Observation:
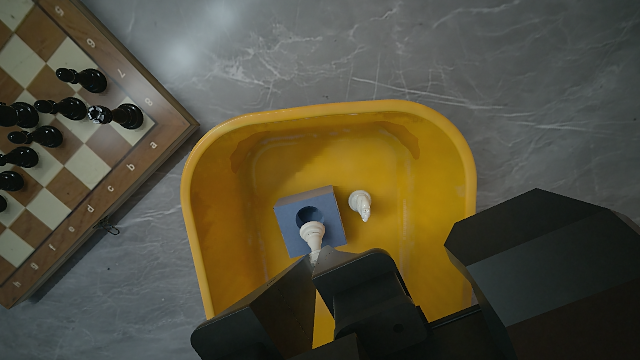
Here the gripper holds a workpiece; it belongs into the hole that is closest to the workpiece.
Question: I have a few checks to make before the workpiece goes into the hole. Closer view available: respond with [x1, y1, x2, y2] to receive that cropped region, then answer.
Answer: [260, 180, 360, 280]
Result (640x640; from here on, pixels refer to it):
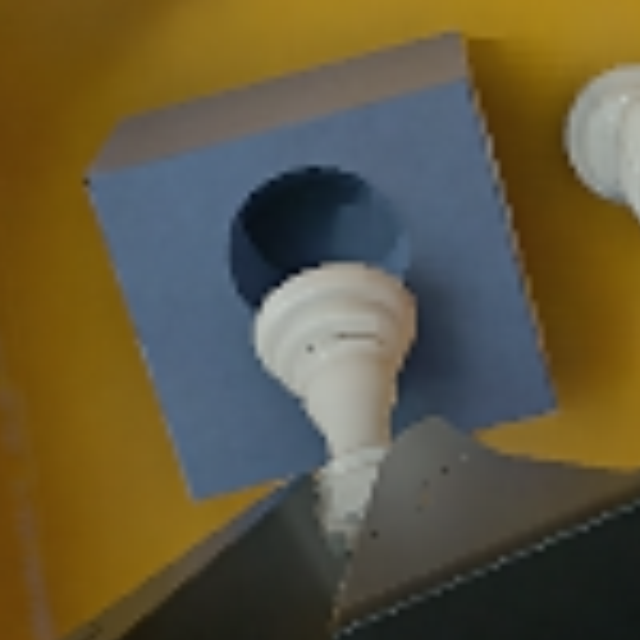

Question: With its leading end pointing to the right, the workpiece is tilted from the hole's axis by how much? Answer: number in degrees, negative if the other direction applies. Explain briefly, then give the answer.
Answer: Leading end at [333, 315]
20 mm back along its center line: [364, 462]
If it were straight, that would be at [326, 399]
The difference has a component of 45.7 px to the right
At about 9.75 px/mm, that's 45.7 / 9.75 = 4.7 mm
Its back end leans asin(4.7 / 20) = 14° that way, so its leading end points to the left
Answer: -14

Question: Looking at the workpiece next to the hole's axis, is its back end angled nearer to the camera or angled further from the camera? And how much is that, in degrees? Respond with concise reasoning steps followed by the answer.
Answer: Leading end at [333, 315]
20 mm back along its center line: [364, 462]
If it were straight, that would be at [326, 399]
The difference has a component of 70.6 px further from the camera
At about 8.92 px/mm, that's 70.6 / 8.92 = 7.9 mm
Its back end leans asin(7.9 / 20) = 23° that way, so its leading end points nearer to the camera
Answer: further, 23°

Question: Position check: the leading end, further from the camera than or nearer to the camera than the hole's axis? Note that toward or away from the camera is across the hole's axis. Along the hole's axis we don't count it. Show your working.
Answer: Leading end at [333, 315], hole at [317, 253]
Gap along the axis ≈ 4.8 mm
Pushed straight in, it lands at [334, 298]
Its miss has a component of 43.7 px further from the camera
Scale that way ≈ 8.01 px/mm
Offset = 43.7 / 8.01 = 5.5 mm
Answer: further

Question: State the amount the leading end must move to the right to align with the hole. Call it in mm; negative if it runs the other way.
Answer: -2.5

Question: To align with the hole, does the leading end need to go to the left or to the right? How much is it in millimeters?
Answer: left, 2.5 mm

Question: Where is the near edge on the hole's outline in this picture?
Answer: [326, 167]

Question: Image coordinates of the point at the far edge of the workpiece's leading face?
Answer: [319, 369]

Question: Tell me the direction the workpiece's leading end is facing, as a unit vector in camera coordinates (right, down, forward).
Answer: [-0.19, -0.60, 0.78]

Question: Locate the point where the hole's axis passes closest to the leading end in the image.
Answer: [315, 269]
